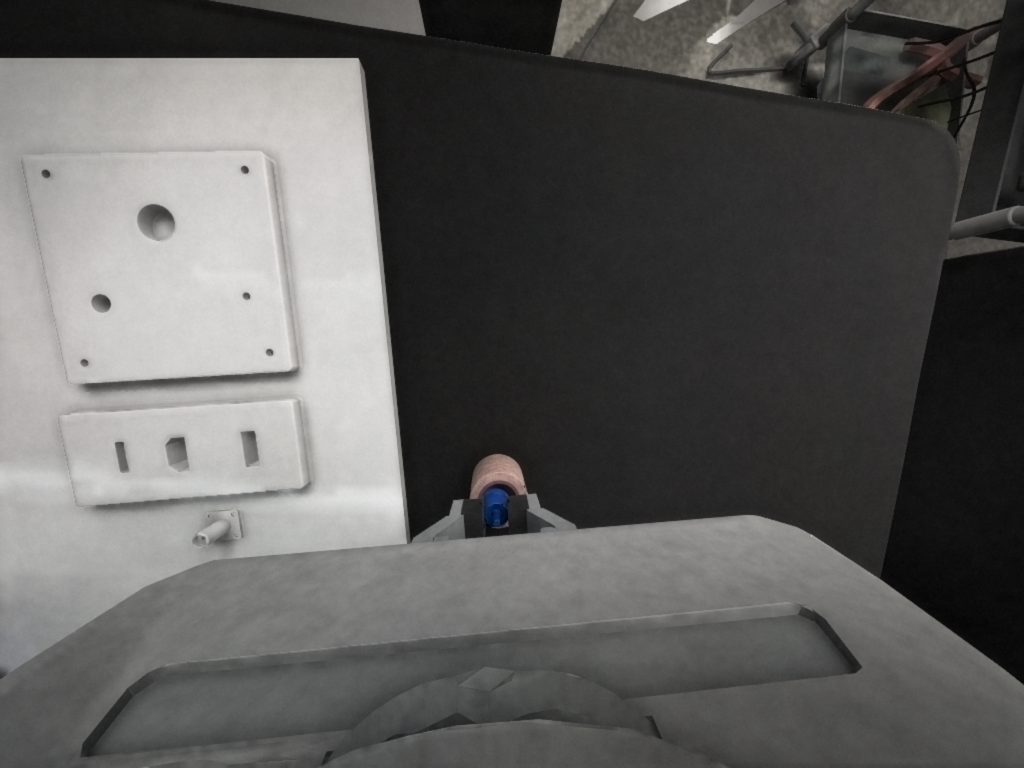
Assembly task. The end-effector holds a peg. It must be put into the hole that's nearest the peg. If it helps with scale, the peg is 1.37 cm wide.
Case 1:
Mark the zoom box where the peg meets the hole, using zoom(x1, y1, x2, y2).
zoom(450, 450, 550, 550)
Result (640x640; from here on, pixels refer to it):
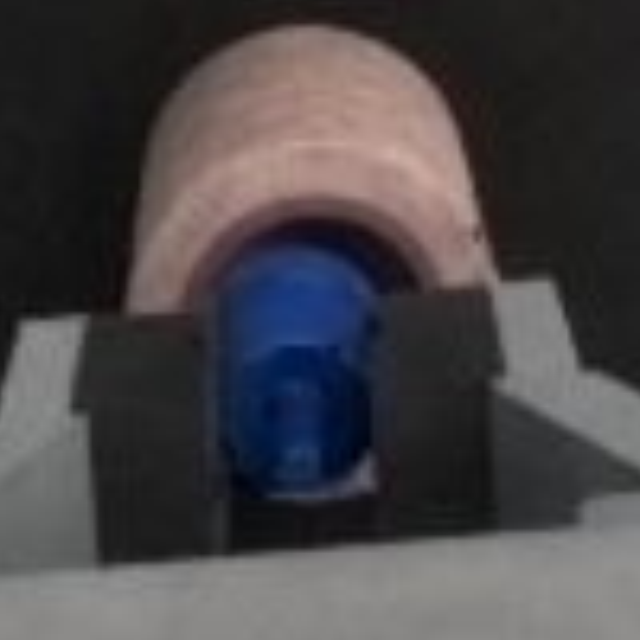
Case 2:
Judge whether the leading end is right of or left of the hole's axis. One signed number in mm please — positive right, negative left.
-1.6
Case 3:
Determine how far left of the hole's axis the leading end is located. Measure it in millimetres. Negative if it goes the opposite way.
+1.6
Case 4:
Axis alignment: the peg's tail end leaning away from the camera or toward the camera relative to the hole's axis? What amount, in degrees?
away, 1°
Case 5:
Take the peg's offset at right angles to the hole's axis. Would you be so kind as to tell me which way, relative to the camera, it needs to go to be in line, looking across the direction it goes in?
Away from the camera
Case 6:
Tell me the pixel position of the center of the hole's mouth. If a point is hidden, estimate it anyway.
[313, 325]
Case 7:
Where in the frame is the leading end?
[294, 323]
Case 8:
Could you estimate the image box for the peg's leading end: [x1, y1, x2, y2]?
[210, 243, 377, 401]
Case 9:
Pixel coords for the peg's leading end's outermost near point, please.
[289, 243]
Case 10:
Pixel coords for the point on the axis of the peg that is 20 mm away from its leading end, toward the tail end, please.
[296, 458]
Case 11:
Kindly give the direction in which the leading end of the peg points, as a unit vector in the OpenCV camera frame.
[-0.06, -0.13, 0.99]
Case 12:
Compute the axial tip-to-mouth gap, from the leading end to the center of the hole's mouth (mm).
3.6 mm
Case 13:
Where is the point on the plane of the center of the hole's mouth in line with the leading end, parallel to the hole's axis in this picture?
[293, 302]
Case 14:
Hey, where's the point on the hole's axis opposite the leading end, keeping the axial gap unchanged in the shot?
[314, 345]
